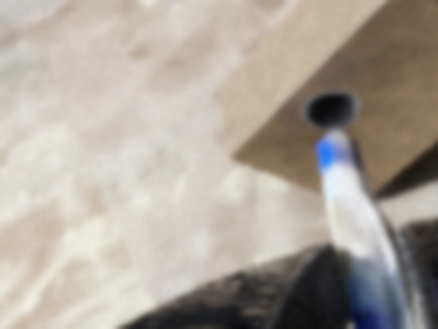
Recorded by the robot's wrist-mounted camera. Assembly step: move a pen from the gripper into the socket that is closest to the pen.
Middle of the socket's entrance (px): (331, 111)
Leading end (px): (336, 137)
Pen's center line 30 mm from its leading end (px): (364, 267)
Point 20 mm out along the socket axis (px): (347, 182)
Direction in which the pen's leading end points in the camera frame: [-0.20, -0.88, 0.43]
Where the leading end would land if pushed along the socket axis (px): (331, 117)
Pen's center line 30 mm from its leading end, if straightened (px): (363, 254)
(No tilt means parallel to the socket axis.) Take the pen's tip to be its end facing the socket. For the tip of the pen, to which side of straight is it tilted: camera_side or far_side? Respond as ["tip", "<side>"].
["tip", "camera_side"]
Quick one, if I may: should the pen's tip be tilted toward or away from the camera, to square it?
Away
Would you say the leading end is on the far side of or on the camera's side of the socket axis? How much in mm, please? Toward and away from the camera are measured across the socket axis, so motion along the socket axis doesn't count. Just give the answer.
Far side, 2 mm
